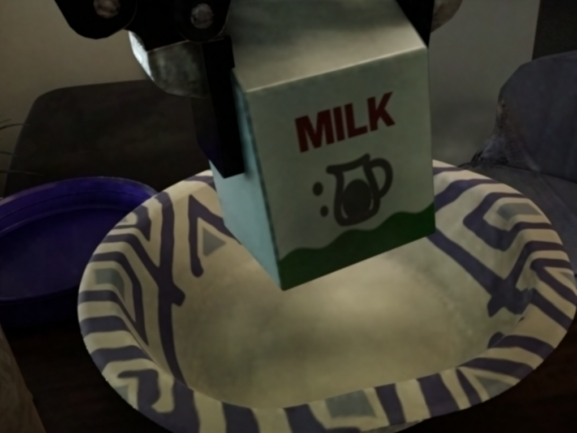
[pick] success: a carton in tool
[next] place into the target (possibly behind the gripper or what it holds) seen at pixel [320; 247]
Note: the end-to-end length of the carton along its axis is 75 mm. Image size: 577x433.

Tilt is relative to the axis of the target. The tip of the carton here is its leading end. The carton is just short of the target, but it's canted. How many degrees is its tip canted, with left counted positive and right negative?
-5°
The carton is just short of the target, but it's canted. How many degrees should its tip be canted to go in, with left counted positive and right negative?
+5°
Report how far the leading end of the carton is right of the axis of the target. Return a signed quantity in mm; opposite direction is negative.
+1
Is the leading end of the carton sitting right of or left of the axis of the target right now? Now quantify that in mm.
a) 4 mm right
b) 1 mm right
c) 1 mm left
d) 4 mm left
b
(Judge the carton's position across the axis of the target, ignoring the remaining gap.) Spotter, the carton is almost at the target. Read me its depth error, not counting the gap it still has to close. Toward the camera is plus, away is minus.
-2 mm
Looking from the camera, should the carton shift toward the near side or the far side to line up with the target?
Near side
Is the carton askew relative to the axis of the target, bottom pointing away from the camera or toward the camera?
toward
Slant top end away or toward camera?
toward
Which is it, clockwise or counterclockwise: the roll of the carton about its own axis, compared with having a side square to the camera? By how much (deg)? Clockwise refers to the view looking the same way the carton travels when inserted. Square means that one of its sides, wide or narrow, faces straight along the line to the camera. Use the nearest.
counterclockwise, 23°
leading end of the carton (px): (324, 231)
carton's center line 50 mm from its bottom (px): (300, 75)
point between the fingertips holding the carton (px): (311, 139)
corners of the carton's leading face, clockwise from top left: (225, 228), (353, 184), (438, 236), (283, 296)
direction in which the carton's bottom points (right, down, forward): [0.16, 0.88, 0.44]
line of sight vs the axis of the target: 56°
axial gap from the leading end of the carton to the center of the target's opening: 5 mm
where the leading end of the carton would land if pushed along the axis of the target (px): (324, 243)
